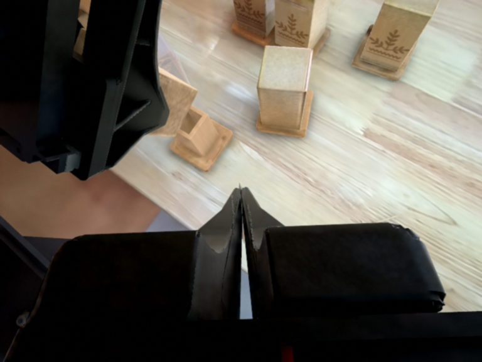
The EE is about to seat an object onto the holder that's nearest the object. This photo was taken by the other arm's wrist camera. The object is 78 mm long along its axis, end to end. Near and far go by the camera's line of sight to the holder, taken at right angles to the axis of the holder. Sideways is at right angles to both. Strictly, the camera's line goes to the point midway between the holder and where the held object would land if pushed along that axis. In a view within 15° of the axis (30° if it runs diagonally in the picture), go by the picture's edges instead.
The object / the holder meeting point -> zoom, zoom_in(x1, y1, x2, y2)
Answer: zoom_in(110, 30, 250, 170)
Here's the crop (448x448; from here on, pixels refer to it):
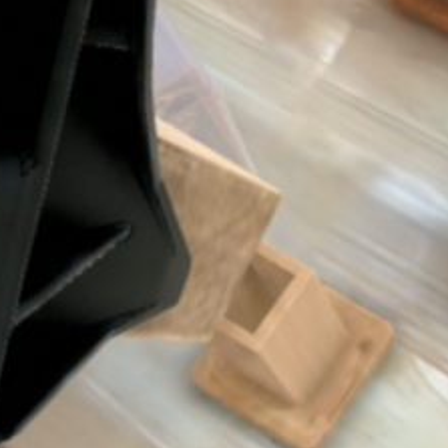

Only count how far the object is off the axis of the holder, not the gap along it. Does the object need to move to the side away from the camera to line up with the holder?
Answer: Yes

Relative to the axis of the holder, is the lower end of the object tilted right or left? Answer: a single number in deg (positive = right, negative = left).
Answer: 19

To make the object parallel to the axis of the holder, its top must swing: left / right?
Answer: right

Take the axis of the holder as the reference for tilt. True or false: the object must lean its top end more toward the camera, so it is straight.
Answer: False

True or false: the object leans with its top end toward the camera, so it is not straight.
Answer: True
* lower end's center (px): (181, 230)
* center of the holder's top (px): (244, 287)
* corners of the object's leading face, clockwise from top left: (151, 114), (285, 193), (210, 345), (84, 264)
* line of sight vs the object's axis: 31°
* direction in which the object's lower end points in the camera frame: [0.27, -0.11, 0.96]
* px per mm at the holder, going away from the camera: 3.0
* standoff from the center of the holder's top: 41 mm
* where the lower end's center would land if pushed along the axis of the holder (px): (232, 299)
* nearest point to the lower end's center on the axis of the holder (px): (194, 216)
